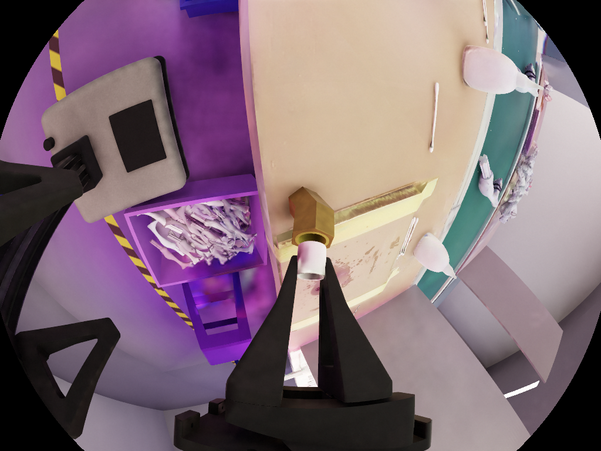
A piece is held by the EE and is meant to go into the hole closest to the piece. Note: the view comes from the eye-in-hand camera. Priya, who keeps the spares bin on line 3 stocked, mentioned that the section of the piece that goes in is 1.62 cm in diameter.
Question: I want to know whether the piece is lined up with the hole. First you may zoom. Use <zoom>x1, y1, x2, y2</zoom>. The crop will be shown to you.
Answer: <zoom>270, 210, 370, 310</zoom>
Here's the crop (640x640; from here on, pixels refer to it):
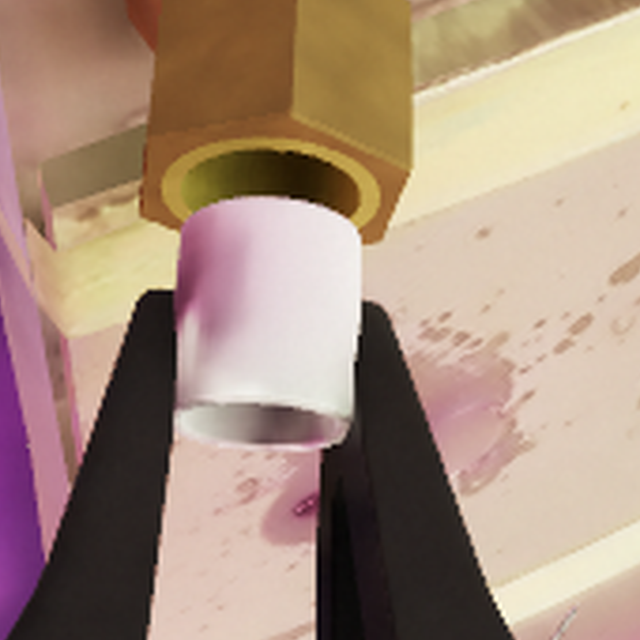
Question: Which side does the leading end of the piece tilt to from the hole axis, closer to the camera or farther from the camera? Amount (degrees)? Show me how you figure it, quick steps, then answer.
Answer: If it were straight, the piece would be seen about 62° from end-on
It's seen about 66° from end-on
Its back end leans 66 - 62 = 4° farther from the camera, so its leading end points closer to the camera
Answer: 4 degrees closer
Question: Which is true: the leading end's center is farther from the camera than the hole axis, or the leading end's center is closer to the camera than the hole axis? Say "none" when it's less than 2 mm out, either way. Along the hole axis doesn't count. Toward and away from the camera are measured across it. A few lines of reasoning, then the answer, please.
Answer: Leading end at (270, 234), hole at (270, 196)
Gap along the axis ≈ 8.8 mm
Pushed straight in, it lands at (275, 149)
Its miss has a component of 46.7 px closer to the camera
Scale that way ≈ 5.42 px/mm
Offset = 46.7 / 5.42 = 8.6 mm
Answer: closer
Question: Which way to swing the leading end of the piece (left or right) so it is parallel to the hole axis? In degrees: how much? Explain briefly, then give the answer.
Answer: Leading end at (270, 234)
10 mm back along its center line: (264, 341)
If it were straight, that would be at (264, 338)
The difference has a component of 0.5 px right
At about 11.76 px/mm, that's 0.5 / 11.76 = 0.0 mm
Its back end leans asin(0.0 / 10) = 0° that way
Answer: 0 degrees
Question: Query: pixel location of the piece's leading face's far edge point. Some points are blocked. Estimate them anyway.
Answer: (268, 269)
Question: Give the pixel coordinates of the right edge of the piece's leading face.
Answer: (360, 239)
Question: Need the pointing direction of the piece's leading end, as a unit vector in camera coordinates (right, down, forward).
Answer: [0.07, -0.87, 0.49]
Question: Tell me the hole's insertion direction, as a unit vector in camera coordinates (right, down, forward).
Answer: [0.08, -0.83, 0.55]
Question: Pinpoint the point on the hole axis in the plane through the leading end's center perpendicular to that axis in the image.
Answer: (265, 277)
